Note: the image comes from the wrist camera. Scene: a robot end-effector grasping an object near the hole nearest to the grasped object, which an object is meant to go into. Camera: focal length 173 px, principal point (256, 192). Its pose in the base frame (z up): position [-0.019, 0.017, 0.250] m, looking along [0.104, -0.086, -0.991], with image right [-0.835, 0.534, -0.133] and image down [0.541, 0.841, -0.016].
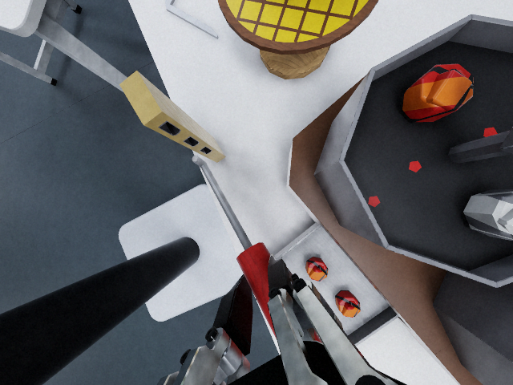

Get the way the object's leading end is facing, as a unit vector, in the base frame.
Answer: [0.04, -0.95, -0.30]

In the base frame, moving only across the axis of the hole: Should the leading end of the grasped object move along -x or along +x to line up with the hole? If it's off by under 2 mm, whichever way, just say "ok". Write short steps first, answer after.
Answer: Move right ≈ 3.5 mm, along [-0.96, 0.00, -0.27]
Move to the far side ≈ -8.8 mm, along [0.27, 0.00, -0.96]
x: 3.5 × -0.96 + -8.8 × 0.27 = -5.7 mm
Final answer: -x

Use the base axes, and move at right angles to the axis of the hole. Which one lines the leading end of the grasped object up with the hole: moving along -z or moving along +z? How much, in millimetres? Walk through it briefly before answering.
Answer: Move right ≈ 3.5 mm, along [-0.96, 0.00, -0.27]
Move to the far side ≈ -8.8 mm, along [0.27, 0.00, -0.96]
z: 3.5 × -0.27 + -8.8 × -0.96 = 7.5 mm
Final answer: 7.5 mm +z

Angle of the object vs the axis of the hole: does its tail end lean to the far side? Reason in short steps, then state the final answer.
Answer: If it were straight, the object would be seen about 67° from end-on
It's seen about 49° from end-on
Its tail end leans 67 - 49 = 18° to the near side, so its leading end points to the far side
Final answer: no

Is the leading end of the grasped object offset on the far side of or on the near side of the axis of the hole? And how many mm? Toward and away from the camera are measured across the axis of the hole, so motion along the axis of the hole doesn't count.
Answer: 8.8 mm to the far side

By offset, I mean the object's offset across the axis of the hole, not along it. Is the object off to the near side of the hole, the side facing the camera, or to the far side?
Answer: far

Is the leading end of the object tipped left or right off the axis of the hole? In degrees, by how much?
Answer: 2° right

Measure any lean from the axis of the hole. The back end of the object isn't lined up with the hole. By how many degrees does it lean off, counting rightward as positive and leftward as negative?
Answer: -2°

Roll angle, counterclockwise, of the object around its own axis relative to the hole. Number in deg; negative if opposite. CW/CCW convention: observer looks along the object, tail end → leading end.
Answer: 0

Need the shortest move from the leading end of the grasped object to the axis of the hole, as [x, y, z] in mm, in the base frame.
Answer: [-5.7, 0.0, 7.5]

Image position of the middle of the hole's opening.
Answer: (192, 142)

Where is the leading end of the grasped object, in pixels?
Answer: (198, 159)

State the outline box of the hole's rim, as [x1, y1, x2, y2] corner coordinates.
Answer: [184, 137, 198, 146]

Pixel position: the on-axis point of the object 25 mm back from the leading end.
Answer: (208, 177)

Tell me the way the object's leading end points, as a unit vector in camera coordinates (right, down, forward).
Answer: [-0.51, -0.77, 0.39]

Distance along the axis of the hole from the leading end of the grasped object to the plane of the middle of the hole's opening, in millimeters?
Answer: 15.7 mm

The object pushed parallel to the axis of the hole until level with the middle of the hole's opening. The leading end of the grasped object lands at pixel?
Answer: (191, 147)

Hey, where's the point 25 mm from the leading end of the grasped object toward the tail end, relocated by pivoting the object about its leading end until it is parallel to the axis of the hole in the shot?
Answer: (211, 180)
